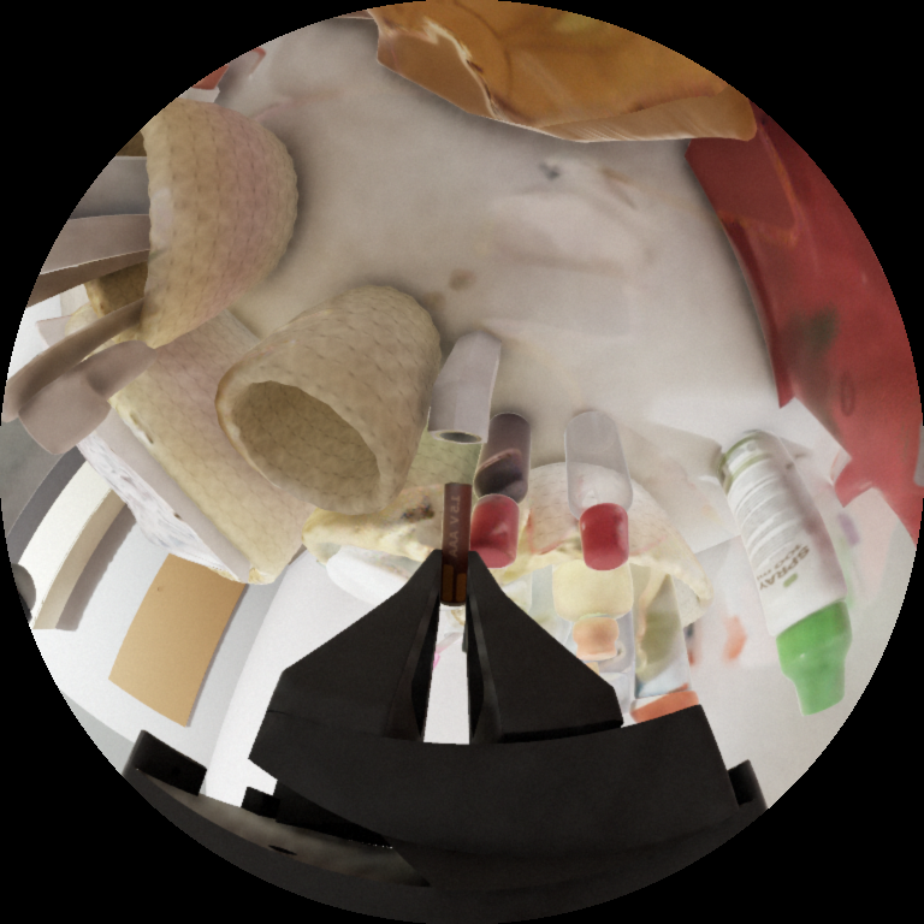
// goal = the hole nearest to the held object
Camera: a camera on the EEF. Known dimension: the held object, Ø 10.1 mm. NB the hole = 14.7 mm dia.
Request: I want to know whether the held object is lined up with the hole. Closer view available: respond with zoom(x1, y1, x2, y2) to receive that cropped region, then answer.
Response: zoom(310, 340, 550, 580)
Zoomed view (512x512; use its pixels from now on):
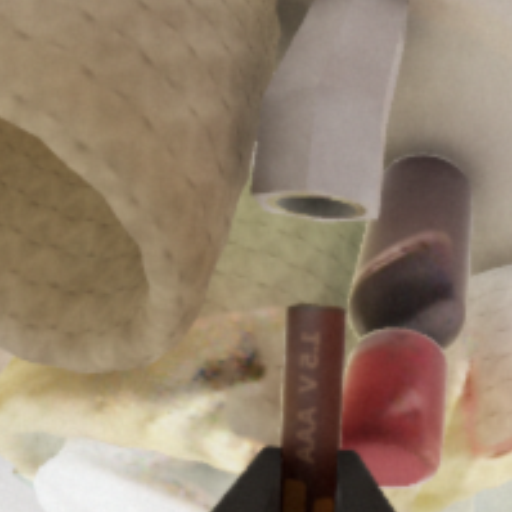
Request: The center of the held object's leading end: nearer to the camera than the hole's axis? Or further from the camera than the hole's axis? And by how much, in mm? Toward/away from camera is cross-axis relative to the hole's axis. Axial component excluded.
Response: nearer, 6.7 mm
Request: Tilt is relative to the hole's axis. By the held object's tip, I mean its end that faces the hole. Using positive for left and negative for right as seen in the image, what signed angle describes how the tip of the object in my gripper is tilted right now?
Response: 3.3°
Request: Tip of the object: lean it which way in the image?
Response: Right
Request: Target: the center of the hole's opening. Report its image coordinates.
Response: (316, 207)
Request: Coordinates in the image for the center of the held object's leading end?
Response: (316, 306)
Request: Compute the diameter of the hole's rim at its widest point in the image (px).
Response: 82 px
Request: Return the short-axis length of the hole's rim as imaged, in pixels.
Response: 19 px
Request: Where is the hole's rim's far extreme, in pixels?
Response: (315, 215)
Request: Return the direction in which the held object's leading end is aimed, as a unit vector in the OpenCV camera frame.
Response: [0.04, -0.99, 0.13]
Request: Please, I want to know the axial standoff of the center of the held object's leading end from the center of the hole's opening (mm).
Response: 18.4 mm
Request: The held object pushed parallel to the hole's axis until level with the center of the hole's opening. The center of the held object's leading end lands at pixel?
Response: (327, 199)
